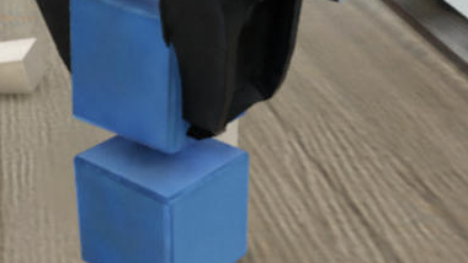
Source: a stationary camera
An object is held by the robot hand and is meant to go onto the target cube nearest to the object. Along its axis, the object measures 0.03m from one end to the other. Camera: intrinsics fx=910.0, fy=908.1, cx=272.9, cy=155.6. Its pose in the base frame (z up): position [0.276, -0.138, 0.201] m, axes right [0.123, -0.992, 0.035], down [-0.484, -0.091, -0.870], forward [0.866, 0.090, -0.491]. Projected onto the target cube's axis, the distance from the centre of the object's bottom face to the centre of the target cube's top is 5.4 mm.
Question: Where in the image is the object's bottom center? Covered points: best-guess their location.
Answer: (160, 116)

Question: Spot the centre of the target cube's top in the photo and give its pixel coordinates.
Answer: (161, 153)

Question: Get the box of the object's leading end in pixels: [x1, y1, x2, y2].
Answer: [69, 82, 248, 157]

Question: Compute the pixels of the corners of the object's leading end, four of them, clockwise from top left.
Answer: (69, 118), (151, 82), (248, 114), (171, 157)

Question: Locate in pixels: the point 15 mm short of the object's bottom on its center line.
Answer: (162, 55)

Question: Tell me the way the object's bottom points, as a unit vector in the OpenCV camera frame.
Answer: [-0.08, 0.89, 0.45]

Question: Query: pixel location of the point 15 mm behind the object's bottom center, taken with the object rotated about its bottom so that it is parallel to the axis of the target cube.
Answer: (159, 56)

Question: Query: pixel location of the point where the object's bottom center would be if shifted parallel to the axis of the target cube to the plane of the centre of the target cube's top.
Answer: (161, 137)

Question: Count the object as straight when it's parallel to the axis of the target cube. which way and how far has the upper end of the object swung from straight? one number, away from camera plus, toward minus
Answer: +2°

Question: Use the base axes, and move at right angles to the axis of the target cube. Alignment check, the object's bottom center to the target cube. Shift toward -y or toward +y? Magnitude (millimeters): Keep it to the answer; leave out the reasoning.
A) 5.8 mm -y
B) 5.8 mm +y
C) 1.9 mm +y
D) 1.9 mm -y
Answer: D

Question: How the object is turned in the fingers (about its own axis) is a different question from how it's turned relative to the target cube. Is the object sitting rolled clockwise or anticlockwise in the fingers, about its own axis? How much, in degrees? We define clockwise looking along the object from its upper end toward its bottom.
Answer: anticlockwise, 6 degrees

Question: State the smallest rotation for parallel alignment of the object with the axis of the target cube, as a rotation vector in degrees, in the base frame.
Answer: [-2, -3, 0]

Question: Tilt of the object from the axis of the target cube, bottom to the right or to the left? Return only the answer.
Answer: left

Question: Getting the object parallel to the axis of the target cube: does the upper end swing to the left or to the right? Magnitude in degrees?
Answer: left, 3 degrees

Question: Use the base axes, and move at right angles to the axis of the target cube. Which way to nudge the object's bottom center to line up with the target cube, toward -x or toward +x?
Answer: -x

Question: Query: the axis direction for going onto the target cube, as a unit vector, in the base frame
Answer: [0.00, 0.00, -1.00]

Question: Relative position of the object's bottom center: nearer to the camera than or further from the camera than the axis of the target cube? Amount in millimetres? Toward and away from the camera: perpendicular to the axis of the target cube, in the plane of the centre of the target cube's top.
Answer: further, 7.9 mm

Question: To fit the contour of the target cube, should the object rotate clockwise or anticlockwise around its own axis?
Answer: clockwise

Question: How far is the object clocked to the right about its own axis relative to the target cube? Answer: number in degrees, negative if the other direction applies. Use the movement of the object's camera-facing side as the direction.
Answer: 5
